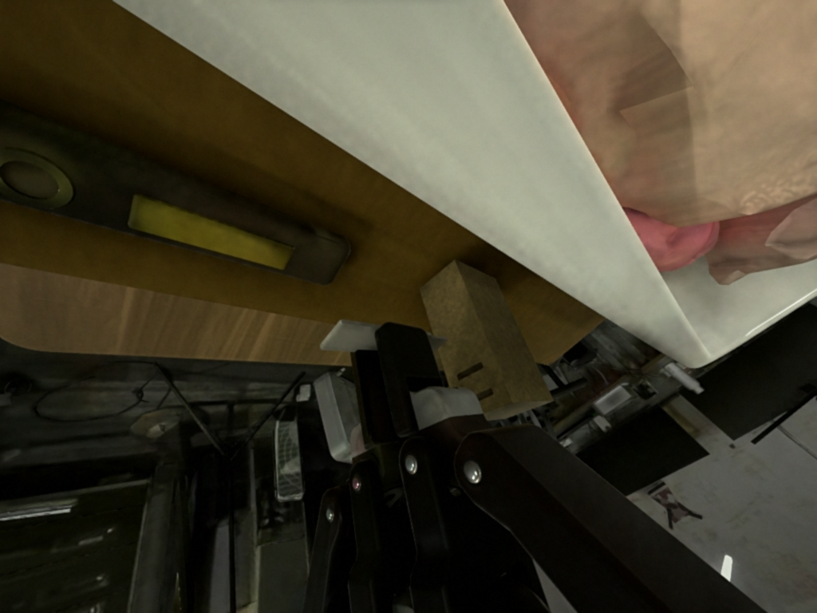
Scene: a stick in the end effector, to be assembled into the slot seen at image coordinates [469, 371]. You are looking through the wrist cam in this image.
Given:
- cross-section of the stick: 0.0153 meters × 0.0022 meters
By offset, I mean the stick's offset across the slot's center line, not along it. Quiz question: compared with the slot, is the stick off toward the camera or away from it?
Away from it

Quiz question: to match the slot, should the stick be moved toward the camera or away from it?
Toward it
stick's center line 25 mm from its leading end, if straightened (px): (398, 339)

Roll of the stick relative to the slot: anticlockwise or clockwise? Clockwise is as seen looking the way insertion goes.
anticlockwise

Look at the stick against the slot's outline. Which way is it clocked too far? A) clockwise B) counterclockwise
B

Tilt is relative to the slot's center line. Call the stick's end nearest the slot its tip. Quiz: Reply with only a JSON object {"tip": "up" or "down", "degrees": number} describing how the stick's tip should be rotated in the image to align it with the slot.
{"tip": "down", "degrees": 2}

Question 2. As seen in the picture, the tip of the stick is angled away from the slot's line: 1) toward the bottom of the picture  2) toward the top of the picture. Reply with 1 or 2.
2
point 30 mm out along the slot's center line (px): (427, 367)
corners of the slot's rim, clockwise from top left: (456, 374), (481, 361), (483, 368), (458, 380)
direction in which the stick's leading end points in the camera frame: [0.72, 0.16, 0.67]

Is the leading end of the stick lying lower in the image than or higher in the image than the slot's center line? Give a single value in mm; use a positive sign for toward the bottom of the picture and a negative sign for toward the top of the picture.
-10.2
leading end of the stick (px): (439, 345)
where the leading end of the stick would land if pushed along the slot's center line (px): (466, 350)
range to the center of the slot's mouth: 15.3 cm

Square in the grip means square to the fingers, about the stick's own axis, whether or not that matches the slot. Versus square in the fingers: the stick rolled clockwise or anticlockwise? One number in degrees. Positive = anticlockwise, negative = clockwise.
7
